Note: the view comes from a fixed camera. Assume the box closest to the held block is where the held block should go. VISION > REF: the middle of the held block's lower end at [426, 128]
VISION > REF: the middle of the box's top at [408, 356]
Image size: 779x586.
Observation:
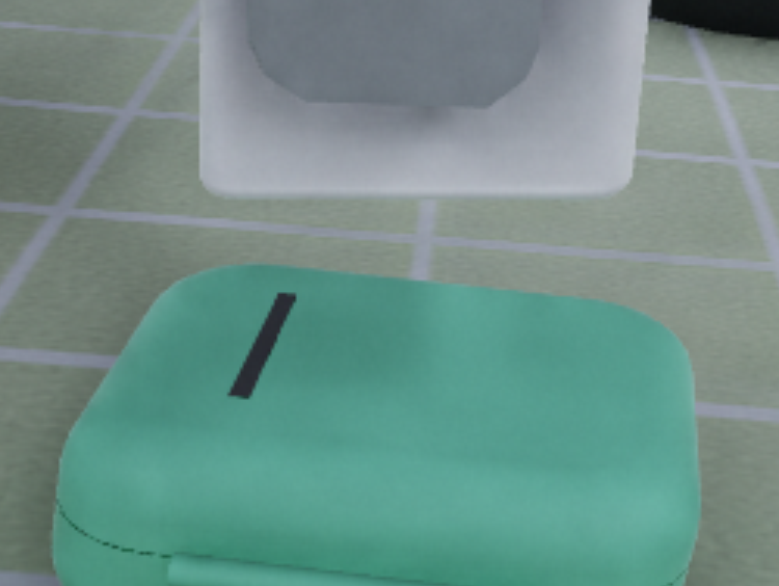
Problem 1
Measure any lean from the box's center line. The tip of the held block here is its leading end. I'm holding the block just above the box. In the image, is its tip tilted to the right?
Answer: Yes

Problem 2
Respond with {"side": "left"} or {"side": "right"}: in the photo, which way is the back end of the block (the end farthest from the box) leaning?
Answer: {"side": "left"}

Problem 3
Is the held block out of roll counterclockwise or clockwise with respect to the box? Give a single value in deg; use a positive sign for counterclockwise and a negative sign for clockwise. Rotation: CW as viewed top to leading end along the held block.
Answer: 2

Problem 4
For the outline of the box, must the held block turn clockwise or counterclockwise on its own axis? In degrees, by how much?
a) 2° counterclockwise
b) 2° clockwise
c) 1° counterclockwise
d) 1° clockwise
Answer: b

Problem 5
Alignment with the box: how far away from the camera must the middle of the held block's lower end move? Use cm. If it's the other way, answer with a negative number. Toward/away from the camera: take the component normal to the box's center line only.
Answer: 0.0

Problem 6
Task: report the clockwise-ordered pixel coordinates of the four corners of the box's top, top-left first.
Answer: [194, 245], [672, 296], [684, 499], [78, 431]

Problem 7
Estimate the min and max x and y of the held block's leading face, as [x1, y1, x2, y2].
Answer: [187, 63, 634, 209]

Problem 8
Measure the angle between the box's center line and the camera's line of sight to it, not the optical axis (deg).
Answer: 62°

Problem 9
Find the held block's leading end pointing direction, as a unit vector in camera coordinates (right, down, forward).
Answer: [0.01, 0.96, 0.29]

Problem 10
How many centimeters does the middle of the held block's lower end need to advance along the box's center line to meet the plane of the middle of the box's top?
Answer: 2.1 cm

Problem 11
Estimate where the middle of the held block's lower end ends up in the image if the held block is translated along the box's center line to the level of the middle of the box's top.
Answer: [409, 358]
